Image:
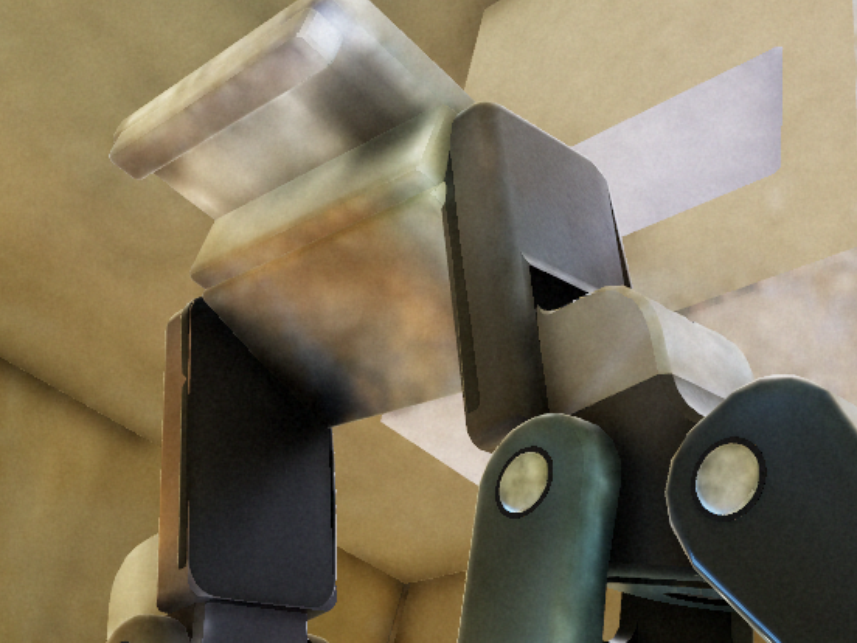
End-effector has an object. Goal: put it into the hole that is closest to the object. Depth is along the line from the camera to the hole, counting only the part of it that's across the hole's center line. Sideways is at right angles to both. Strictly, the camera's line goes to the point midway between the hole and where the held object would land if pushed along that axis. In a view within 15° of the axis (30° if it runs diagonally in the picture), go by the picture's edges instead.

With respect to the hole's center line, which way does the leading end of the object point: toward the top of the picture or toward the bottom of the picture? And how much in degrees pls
Down, 1.4 degrees

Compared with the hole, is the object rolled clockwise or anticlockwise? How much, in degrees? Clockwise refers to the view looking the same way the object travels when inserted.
Clockwise, 5.1 degrees

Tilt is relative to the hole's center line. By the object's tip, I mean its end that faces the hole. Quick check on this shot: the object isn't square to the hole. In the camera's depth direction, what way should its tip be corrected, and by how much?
Away from the camera, 2.6°

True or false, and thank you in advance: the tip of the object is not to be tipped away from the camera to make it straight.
False

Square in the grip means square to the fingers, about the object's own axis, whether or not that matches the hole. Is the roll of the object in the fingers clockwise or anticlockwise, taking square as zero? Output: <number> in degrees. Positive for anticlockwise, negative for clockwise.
-13.5
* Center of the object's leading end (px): (458, 336)
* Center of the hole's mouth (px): (627, 174)
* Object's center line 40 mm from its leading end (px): (200, 129)
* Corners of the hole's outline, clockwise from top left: (509, 177), (783, 43), (780, 170), (485, 293)
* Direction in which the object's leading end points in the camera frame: [0.67, 0.57, 0.48]
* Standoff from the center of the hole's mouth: 6.2 mm
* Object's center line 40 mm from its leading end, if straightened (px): (196, 141)
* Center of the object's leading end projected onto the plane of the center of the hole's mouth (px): (492, 361)
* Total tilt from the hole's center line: 2.9 degrees
